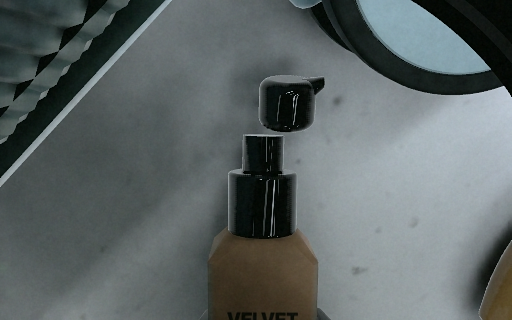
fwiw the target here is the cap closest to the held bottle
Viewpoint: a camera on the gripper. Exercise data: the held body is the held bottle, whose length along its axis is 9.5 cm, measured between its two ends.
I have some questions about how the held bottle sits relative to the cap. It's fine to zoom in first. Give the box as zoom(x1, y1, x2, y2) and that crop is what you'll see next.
zoom(160, 100, 350, 290)
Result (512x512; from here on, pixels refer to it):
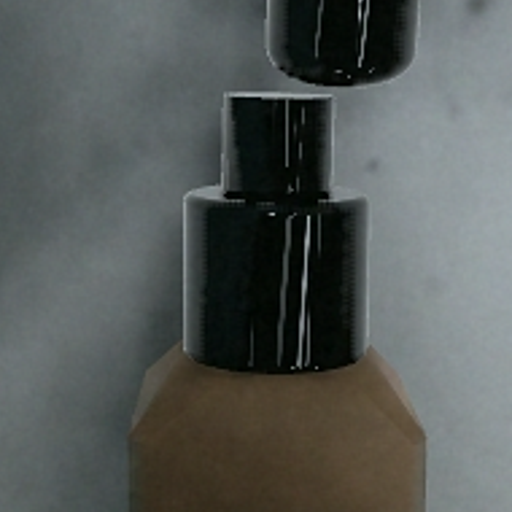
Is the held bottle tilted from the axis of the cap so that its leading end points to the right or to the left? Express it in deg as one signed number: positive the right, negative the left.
-1
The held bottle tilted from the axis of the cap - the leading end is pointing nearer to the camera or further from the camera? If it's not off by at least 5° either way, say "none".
Further
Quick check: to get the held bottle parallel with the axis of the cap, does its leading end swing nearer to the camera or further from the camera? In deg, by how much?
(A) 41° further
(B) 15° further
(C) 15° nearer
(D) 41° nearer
C
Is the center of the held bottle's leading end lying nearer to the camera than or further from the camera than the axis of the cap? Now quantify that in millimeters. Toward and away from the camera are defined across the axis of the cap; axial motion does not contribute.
1.4 mm further
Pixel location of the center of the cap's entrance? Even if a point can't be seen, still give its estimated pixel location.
(339, 70)
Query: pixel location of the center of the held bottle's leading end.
(279, 94)
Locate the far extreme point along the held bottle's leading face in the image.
(280, 92)
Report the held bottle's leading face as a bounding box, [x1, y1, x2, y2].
[223, 92, 334, 97]
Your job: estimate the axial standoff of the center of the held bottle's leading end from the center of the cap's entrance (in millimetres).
3.2
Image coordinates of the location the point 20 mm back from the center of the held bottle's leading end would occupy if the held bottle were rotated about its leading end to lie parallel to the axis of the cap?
(273, 272)
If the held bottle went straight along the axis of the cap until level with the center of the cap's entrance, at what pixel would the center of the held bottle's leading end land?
(279, 64)
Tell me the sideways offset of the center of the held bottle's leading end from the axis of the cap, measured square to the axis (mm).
6.2
